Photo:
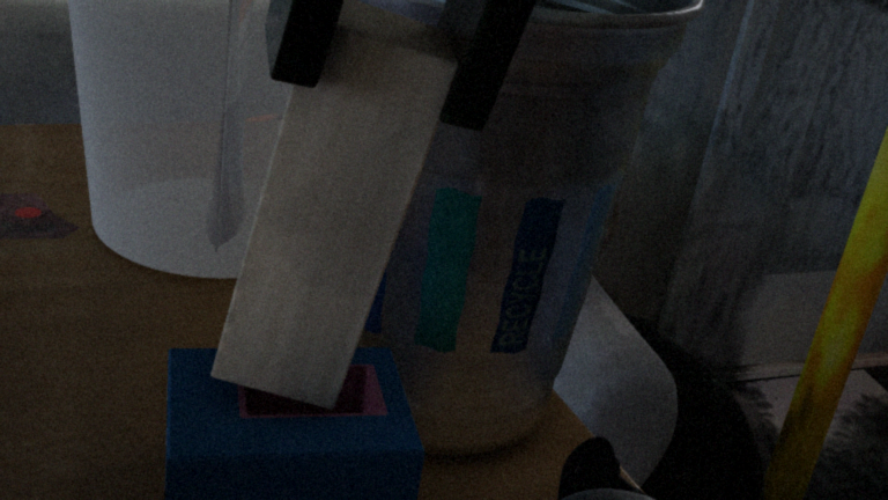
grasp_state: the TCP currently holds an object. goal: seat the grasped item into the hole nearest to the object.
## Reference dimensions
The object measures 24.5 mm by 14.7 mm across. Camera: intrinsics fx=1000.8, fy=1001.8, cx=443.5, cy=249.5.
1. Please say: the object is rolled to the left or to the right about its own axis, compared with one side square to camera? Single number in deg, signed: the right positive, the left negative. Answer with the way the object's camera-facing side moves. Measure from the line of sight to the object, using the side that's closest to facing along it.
+2
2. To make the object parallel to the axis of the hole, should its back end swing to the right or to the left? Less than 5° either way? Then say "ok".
Left
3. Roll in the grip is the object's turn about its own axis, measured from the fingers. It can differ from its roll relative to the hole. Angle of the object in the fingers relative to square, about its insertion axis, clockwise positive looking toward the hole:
+12°
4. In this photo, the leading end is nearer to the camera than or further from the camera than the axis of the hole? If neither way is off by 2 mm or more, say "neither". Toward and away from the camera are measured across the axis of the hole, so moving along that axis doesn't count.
neither
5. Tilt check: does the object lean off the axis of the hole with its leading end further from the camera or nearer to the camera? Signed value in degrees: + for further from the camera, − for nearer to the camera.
+6
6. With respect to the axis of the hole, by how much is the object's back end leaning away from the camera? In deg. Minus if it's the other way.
-6
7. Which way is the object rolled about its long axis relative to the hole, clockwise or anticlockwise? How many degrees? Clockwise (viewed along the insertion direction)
Clockwise, 13°
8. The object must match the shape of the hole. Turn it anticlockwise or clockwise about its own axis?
Anticlockwise
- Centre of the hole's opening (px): (310, 389)
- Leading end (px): (278, 371)
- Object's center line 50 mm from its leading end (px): (347, 156)
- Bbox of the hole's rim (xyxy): [242, 366, 380, 415]
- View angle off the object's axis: 51°
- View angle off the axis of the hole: 55°
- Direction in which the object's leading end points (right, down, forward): [-0.32, 0.81, 0.50]
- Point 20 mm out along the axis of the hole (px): (319, 304)
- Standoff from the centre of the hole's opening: 4 mm
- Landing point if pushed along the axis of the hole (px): (276, 387)
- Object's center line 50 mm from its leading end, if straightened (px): (297, 135)
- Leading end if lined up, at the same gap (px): (312, 373)
